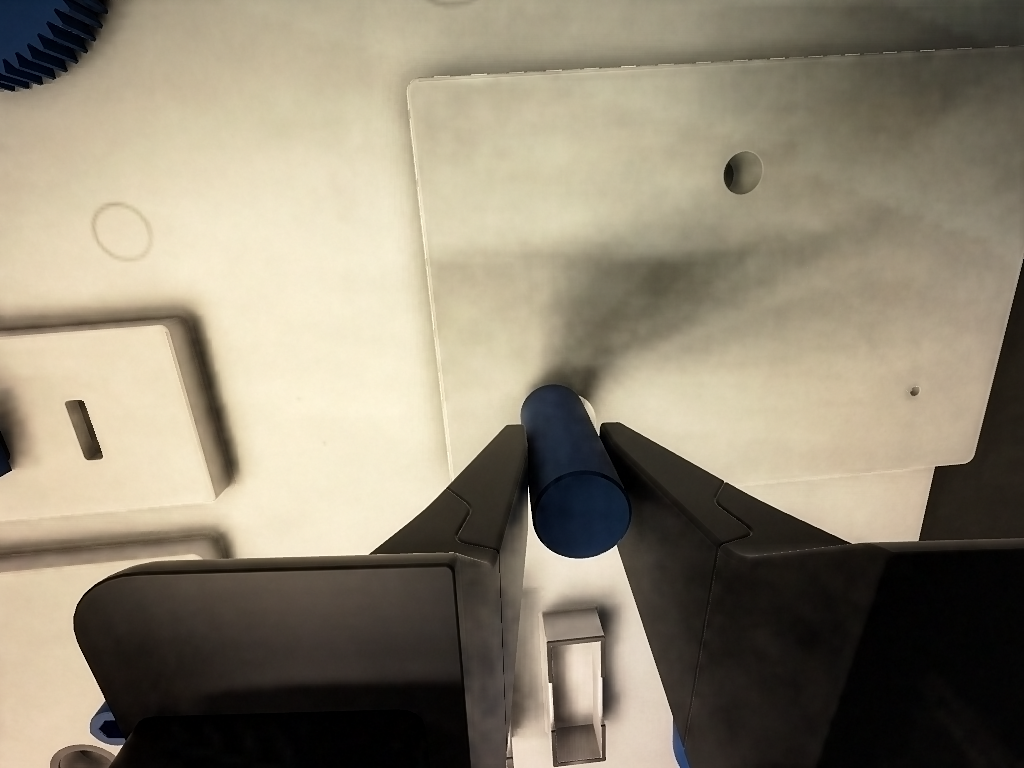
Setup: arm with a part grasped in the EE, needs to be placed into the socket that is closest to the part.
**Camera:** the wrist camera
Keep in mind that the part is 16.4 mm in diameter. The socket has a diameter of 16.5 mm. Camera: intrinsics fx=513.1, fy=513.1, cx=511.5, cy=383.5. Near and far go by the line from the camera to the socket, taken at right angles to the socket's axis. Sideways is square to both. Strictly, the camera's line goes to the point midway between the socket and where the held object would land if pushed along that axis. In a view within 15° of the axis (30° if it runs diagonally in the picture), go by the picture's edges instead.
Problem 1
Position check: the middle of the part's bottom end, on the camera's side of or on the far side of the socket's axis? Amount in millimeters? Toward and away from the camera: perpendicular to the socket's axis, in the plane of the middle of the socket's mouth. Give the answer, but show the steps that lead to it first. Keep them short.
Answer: Leading end at (552, 414), socket at (563, 423)
Gap along the axis ≈ 2.7 mm
Pushed straight in, it lands at (550, 410)
Its miss has a component of 16.3 px towards the camera
Scale that way ≈ 3.51 px/mm
Offset = 16.3 / 3.51 = 4.6 mm
Final answer: 4.6 mm to the camera's side
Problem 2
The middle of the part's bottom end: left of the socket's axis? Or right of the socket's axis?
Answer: left
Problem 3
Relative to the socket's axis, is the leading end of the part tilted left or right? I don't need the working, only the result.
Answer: right
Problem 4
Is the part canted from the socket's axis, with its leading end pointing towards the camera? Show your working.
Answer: If it were straight, the part would be seen about 23° from end-on
It's seen about 21° from end-on
Its tail end leans 23 - 21 = 2° towards the camera, so its leading end points away from the camera
Final answer: no
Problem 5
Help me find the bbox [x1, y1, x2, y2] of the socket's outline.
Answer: [532, 392, 595, 452]
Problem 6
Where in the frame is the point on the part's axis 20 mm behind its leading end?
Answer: (561, 446)
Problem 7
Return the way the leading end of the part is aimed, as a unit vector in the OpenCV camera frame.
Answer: [-0.02, -0.29, 0.96]
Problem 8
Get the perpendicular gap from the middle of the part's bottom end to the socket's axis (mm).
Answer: 5.0
